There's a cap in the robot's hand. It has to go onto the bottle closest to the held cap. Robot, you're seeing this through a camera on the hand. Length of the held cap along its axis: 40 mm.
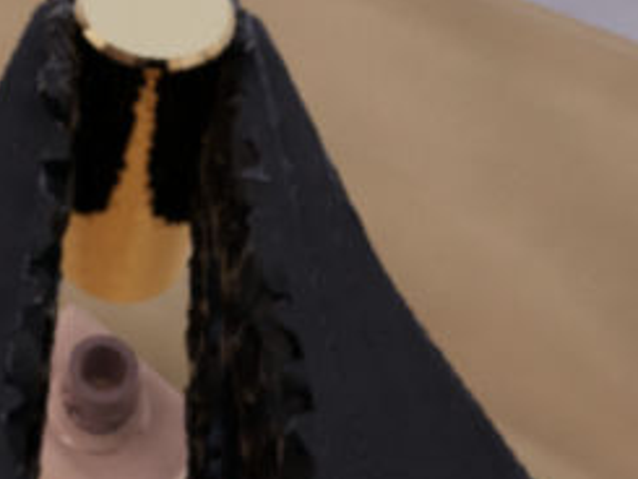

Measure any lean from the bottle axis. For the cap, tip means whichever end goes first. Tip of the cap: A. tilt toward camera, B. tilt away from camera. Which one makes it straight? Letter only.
A

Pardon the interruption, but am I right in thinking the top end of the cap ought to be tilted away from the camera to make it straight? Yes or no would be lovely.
Yes

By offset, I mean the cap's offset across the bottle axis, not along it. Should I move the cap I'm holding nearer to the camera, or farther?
I should move it nearer.

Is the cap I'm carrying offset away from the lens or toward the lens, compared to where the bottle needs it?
It's offset away from the lens.

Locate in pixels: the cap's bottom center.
x=120, y=240

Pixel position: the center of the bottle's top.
x=103, y=367

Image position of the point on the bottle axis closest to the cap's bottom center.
x=120, y=246
